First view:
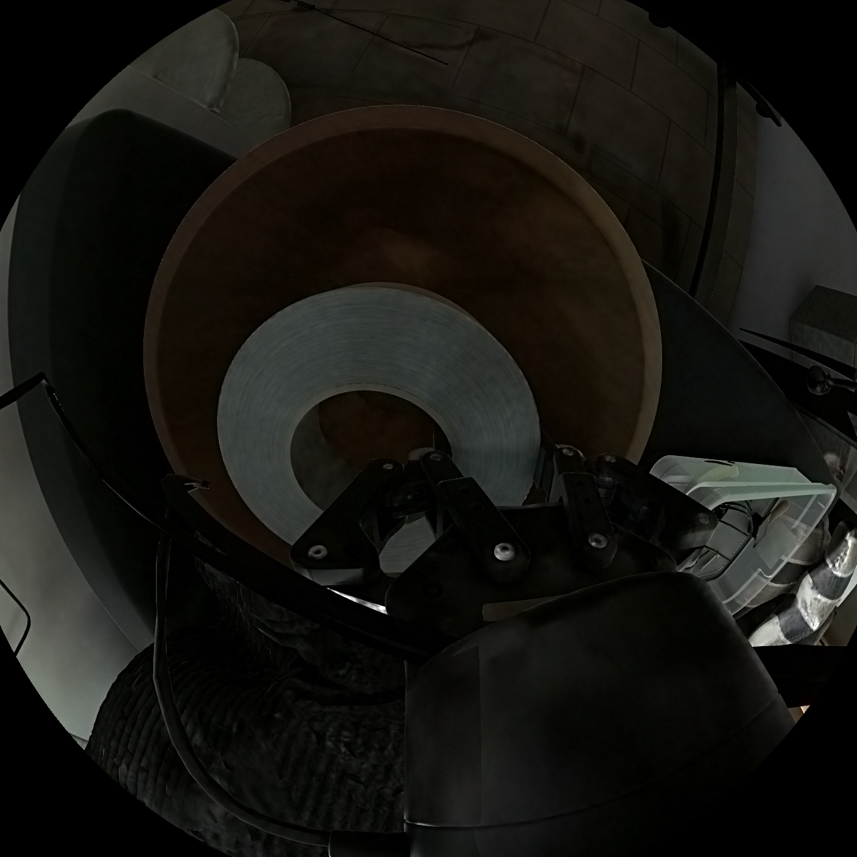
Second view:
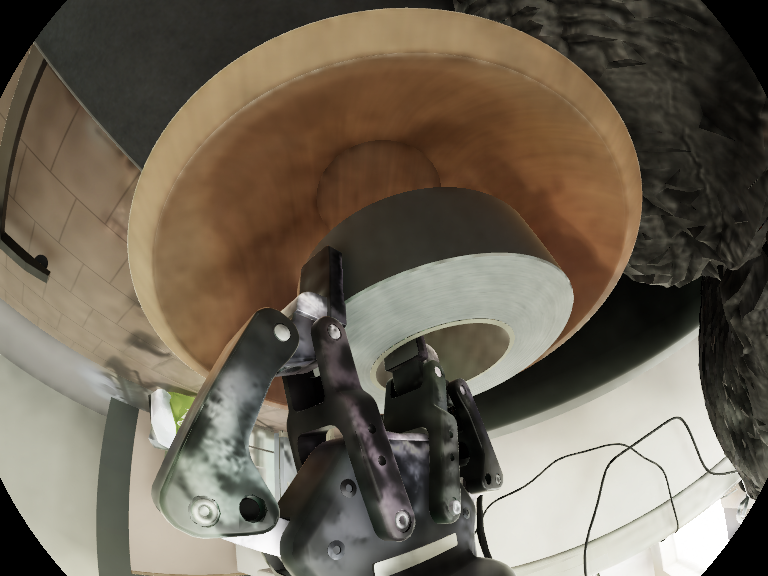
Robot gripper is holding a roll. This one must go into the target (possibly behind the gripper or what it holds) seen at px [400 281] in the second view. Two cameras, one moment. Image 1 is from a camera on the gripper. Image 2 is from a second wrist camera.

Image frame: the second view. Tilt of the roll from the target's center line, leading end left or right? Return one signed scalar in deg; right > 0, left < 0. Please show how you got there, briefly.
Leading end at (423, 297)
30 mm back along its center line: (436, 336)
If it were straight, that would be at (435, 337)
The difference has a component of 1.3 px right
At about 1.74 px/mm, that's 1.3 / 1.74 = 0.7 mm
Its back end leans asin(0.7 / 30) = 1° that way, so its leading end points left
Answer: -1
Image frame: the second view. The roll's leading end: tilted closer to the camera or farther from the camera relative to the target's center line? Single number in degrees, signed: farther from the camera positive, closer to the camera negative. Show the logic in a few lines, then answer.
Leading end at (423, 297)
30 mm back along its center line: (436, 336)
If it were straight, that would be at (435, 337)
The difference has a component of 0.5 px closer to the camera
At about 0.83 px/mm, that's 0.5 / 0.83 = 0.6 mm
Its back end leans asin(0.6 / 30) = 1° that way, so its leading end points farther from the camera
Answer: 1
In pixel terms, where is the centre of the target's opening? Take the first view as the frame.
(393, 393)
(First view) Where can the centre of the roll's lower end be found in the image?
(381, 420)
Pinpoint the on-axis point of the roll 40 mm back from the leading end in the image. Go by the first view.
(372, 458)
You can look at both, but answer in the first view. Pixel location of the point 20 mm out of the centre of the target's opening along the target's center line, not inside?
(390, 405)
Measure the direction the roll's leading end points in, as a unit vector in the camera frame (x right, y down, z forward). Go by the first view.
[-0.02, -0.47, 0.88]
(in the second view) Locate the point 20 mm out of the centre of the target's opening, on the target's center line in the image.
(405, 304)
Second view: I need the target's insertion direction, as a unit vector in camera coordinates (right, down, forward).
[-0.14, -0.75, 0.64]
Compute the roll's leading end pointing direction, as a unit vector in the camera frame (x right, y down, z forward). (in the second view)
[-0.16, -0.73, 0.66]
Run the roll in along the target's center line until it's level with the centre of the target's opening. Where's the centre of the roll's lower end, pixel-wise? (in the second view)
(417, 276)
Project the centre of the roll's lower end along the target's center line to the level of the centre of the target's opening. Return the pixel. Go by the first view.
(384, 409)
